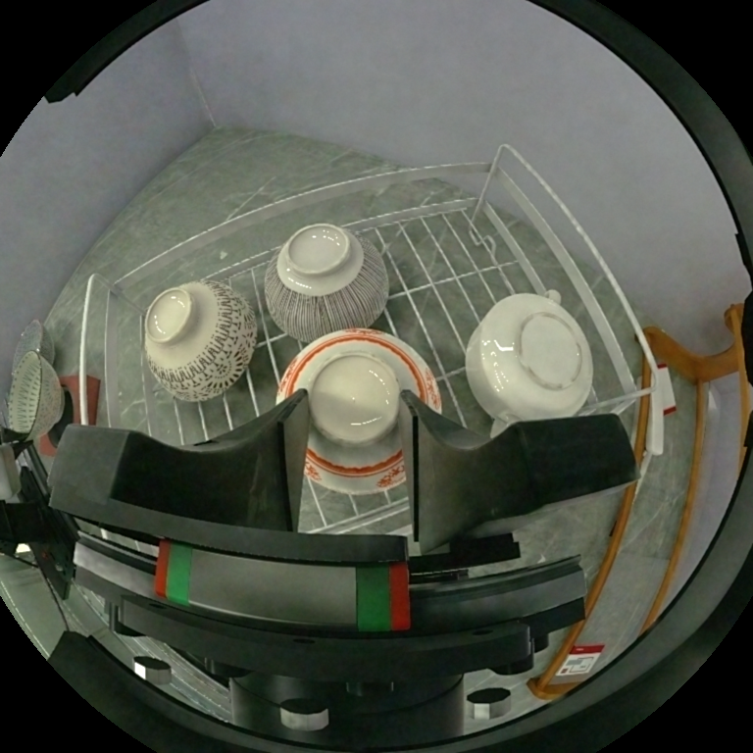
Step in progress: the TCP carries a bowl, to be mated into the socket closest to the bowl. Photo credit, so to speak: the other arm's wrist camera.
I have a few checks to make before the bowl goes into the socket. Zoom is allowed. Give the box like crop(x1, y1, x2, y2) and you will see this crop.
crop(0, 310, 160, 470)
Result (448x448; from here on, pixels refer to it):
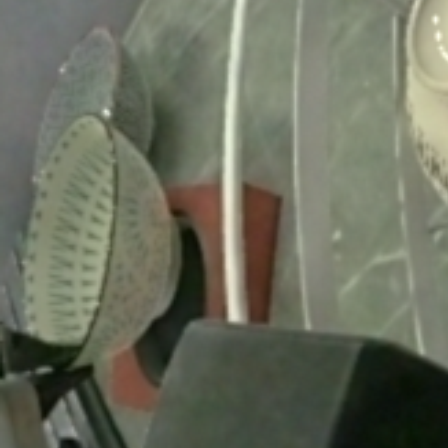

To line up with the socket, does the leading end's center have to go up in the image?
No

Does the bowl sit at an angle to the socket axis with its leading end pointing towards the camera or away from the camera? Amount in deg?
0 deg

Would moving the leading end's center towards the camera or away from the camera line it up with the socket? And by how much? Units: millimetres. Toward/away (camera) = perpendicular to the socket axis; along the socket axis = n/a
Can't tell exactly from this view: somewhere between 16.0 mm towards and 3.0 mm towards. A closer look or another angle would help.
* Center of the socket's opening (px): (166, 298)
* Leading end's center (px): (157, 264)
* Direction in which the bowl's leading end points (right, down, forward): [-0.02, 0.24, 0.97]
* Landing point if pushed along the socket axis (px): (158, 265)
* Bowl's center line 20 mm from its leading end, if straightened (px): (128, 256)
